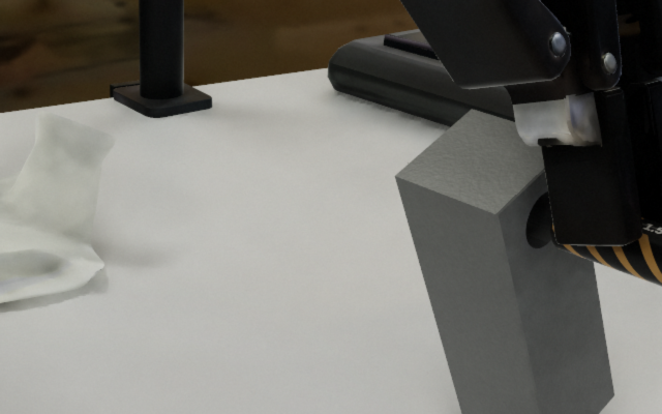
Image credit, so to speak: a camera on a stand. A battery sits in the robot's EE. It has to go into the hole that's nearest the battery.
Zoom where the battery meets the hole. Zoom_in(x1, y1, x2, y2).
zoom_in(412, 120, 662, 370)
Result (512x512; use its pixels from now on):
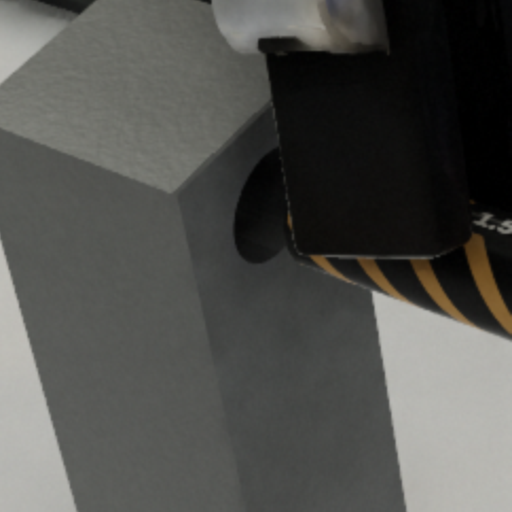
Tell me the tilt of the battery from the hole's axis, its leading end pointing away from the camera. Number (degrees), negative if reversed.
0
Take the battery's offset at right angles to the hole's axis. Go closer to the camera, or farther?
Farther.
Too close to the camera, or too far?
Too close.
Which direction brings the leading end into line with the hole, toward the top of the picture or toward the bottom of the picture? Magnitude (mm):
Down, 1 mm
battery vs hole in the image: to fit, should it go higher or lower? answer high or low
low
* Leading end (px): (314, 208)
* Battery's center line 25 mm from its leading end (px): (488, 268)
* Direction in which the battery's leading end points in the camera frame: [-0.70, -0.28, 0.66]
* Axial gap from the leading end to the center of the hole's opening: 8 mm
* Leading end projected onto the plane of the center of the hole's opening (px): (264, 190)
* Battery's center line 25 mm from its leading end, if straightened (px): (486, 272)
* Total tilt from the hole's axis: 1°
